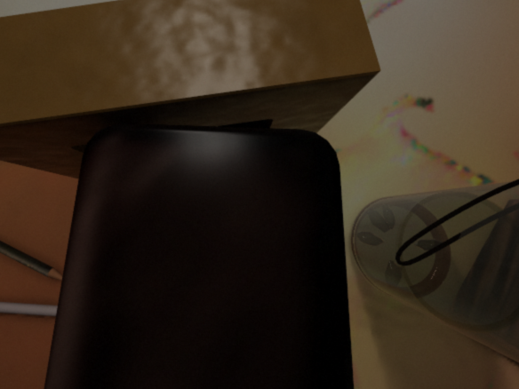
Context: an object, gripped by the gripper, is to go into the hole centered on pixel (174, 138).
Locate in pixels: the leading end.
(211, 130)

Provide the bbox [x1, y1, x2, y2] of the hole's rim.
[68, 118, 273, 155]

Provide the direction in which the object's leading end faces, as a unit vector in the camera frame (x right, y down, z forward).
[0.04, -0.96, 0.27]

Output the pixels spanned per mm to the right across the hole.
2.4

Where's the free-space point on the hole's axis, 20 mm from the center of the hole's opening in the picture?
(179, 186)

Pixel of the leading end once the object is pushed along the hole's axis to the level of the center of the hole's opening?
(209, 111)

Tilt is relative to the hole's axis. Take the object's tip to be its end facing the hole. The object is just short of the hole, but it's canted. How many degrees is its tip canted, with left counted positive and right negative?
-10°

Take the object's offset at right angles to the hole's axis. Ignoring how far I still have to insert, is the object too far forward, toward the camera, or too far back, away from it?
It's too far forward.

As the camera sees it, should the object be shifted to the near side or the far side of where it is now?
the far side

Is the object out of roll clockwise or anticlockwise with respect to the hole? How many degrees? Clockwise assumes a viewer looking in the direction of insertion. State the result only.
clockwise, 1°
